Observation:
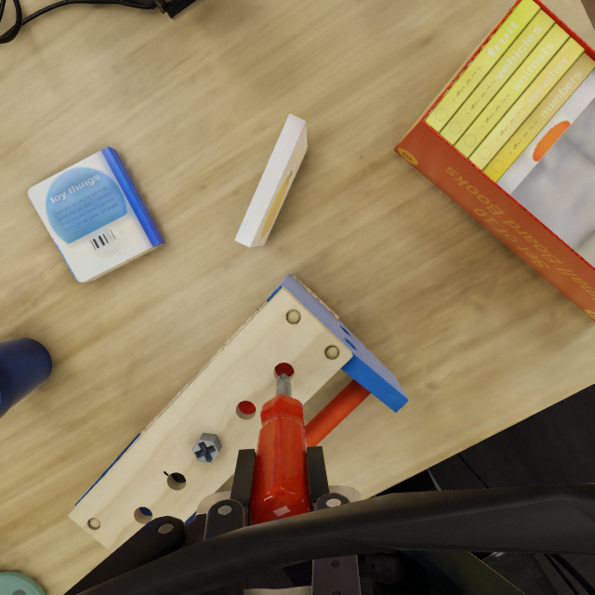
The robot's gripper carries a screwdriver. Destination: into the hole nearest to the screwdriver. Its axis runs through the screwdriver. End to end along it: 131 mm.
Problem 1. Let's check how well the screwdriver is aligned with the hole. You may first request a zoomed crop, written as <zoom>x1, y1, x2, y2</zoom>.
<zoom>220, 320, 320, 420</zoom>
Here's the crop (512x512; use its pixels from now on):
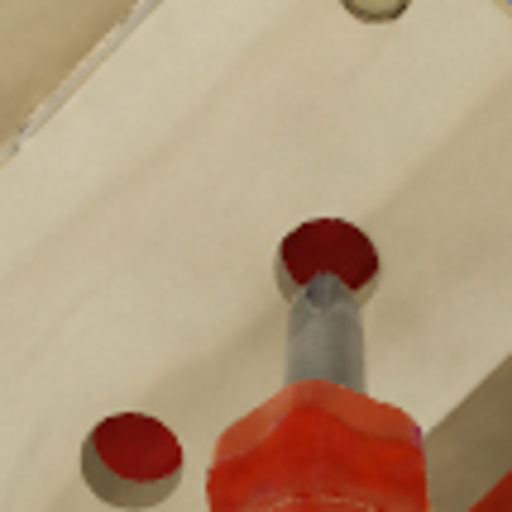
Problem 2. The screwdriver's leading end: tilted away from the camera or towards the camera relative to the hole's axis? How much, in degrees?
3° towards
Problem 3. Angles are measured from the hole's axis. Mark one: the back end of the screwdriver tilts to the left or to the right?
right
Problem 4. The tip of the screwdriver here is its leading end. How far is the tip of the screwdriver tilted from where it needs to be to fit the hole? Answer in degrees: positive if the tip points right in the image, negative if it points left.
-5°
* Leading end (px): (325, 285)
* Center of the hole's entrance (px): (326, 269)
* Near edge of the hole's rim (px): (337, 220)
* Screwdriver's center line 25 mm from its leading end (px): (324, 368)
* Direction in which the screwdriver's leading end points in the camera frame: [-0.03, -0.22, 0.98]
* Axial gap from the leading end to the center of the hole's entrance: 9.4 mm
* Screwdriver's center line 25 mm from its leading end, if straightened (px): (310, 355)
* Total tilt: 6°
